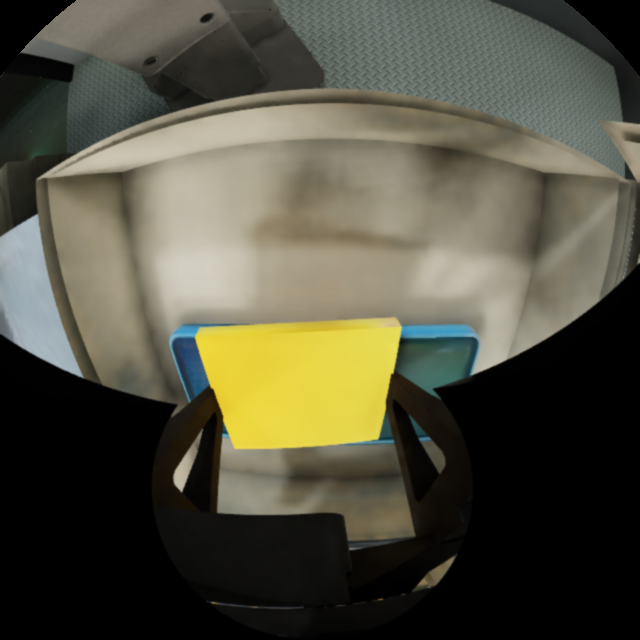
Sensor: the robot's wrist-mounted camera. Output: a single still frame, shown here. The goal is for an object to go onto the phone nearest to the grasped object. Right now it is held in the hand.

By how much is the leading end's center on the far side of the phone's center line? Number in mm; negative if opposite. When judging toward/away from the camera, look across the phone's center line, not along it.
-17

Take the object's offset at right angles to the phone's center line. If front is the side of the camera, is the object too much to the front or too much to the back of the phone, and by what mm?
Too much to the front, 17 mm.

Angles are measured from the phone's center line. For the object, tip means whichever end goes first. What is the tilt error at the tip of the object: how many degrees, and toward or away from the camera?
3° toward the camera

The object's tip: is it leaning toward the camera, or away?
toward
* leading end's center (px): [302, 390]
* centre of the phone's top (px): [322, 400]
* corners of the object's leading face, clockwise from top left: [200, 327], [395, 316], [375, 429], [236, 438]
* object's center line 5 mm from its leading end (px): [302, 397]
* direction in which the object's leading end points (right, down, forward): [-0.09, -0.50, 0.86]
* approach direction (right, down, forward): [0.05, -0.45, 0.89]

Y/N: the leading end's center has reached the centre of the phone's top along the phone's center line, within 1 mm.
no
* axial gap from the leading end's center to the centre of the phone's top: 13 mm
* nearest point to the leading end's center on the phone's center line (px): [321, 416]
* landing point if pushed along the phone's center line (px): [304, 374]
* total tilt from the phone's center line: 9°
